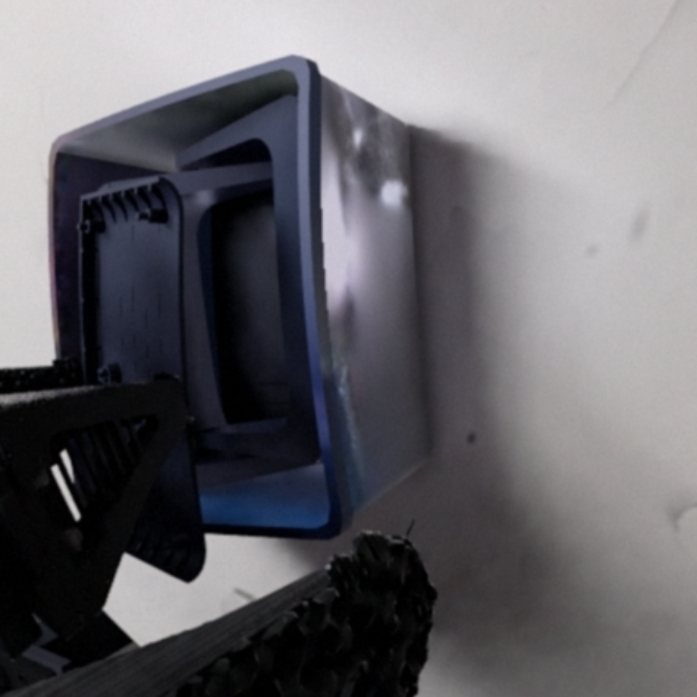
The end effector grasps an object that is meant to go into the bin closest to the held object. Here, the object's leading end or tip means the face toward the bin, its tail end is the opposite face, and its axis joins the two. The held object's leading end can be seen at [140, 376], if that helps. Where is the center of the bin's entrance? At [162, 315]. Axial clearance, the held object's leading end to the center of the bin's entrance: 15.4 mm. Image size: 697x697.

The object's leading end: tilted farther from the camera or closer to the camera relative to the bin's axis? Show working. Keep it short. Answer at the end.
If it were straight, the object would be seen about 48° from end-on
It's seen about 62° from end-on
Its tail end leans 62 - 48 = 14° farther from the camera, so its leading end points closer to the camera
Answer: Closer

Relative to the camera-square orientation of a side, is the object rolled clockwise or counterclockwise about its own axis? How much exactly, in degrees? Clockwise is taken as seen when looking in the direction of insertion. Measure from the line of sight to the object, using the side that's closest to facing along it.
8° clockwise
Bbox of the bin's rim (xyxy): [54, 64, 337, 528]
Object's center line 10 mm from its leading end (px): [118, 380]
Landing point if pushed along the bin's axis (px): [167, 372]
